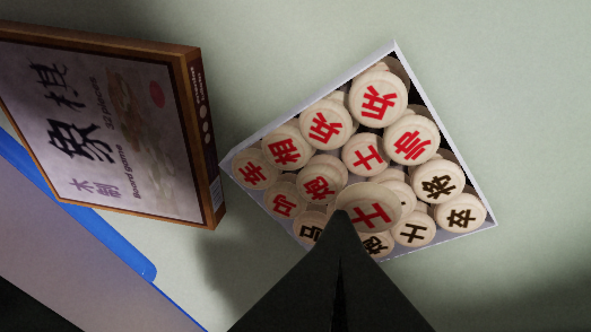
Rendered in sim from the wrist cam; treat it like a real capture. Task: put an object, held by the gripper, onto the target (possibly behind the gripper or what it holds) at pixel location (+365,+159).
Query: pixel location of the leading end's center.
(368,201)
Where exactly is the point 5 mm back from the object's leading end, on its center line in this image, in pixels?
(367,210)
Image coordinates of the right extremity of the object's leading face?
(399,204)
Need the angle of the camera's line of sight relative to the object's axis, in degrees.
49°
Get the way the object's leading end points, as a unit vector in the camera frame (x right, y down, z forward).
[0.14, -0.66, 0.74]
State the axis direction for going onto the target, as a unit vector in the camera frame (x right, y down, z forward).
[0.15, -0.55, 0.82]
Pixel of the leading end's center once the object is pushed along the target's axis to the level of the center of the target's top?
(371,152)
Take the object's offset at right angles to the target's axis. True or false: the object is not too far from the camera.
True
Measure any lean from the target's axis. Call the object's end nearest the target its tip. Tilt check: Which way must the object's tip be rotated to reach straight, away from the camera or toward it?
The tip must be rotated 8° away from the camera.
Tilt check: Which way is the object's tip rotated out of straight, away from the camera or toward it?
The tip is rotated 8° toward the camera.
